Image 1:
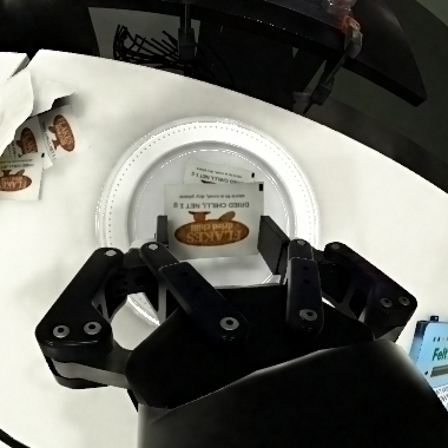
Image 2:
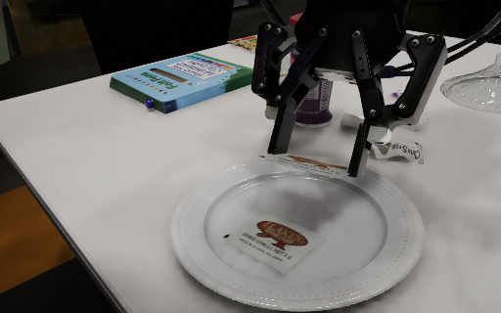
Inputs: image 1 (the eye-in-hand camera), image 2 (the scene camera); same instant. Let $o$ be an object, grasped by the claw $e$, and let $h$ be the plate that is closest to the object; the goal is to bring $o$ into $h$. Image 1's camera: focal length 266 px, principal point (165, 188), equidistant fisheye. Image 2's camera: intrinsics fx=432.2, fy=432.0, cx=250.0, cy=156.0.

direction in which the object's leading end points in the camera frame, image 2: [-0.13, 0.97, 0.19]
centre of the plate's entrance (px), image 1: (217, 220)

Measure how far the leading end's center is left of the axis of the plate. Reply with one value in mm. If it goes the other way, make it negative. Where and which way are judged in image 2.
-12.4

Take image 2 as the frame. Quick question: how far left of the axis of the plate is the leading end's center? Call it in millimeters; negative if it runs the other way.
-12.4
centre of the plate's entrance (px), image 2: (293, 212)
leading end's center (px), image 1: (214, 221)

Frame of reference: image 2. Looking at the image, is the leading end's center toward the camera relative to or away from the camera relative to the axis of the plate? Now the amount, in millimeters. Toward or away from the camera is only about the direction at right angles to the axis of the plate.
2.5 mm away

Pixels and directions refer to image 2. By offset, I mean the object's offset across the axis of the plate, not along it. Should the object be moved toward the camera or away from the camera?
toward the camera
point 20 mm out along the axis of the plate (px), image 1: (222, 215)
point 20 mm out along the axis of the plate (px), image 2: (293, 190)
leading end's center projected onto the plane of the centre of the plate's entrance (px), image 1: (204, 230)

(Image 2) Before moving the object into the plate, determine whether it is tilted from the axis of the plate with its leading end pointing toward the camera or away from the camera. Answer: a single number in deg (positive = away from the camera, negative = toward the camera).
-19

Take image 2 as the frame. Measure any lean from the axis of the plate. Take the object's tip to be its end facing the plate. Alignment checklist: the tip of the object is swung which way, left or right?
left
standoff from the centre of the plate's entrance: 40.1 mm
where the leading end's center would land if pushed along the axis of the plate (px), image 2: (309, 210)
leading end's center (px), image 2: (310, 166)

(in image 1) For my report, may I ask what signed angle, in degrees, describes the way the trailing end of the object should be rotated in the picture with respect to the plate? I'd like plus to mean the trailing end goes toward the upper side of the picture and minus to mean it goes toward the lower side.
+20°
